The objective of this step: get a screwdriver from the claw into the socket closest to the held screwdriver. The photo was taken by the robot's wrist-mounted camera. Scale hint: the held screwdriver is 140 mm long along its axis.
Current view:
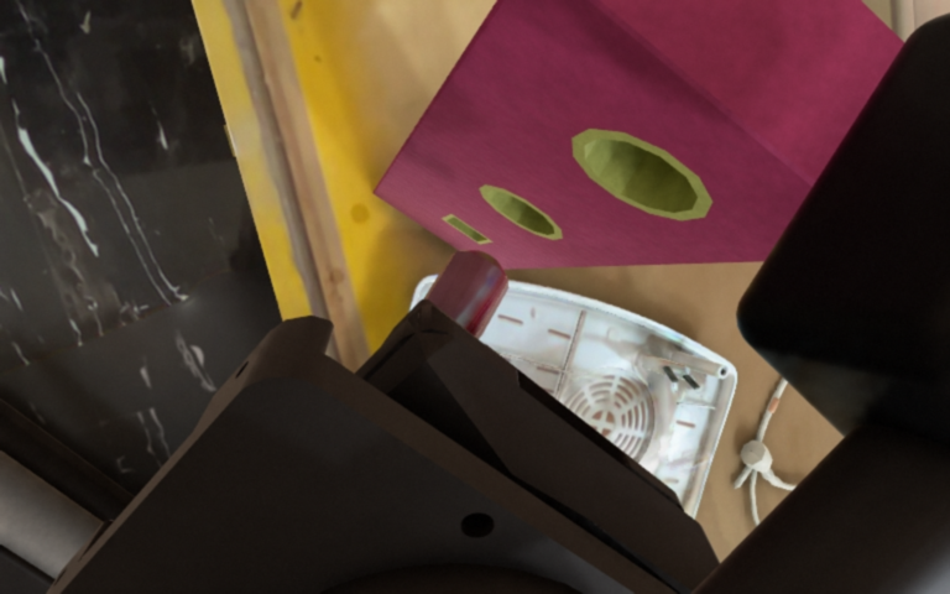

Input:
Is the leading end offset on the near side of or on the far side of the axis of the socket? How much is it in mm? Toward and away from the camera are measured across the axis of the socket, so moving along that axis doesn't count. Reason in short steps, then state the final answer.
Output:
Leading end at [485, 261], socket at [520, 213]
Gap along the axis ≈ 20.9 mm
Pushed straight in, it lands at [519, 207]
Its miss has a component of 4.5 px to the near side
Scale that way ≈ 0.82 px/mm
Offset = 4.5 / 0.82 = 5.5 mm
Final answer: 5.5 mm to the near side

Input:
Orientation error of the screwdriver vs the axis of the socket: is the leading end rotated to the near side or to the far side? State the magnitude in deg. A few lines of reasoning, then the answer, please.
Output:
If it were straight, the screwdriver would be seen about 81° from end-on
It's seen about 65° from end-on
Its back end leans 81 - 65 = 16° to the near side, so its leading end points to the far side
Final answer: 16° to the far side

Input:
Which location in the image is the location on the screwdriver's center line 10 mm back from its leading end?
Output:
[470, 286]

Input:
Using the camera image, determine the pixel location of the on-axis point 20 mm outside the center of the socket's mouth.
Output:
[489, 264]

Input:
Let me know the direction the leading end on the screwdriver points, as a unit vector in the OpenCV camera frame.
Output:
[0.47, -0.80, 0.37]

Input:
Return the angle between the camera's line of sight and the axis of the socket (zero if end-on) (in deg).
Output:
75

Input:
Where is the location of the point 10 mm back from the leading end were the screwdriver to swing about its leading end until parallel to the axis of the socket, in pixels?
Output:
[469, 288]

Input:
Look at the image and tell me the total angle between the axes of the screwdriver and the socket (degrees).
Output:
16
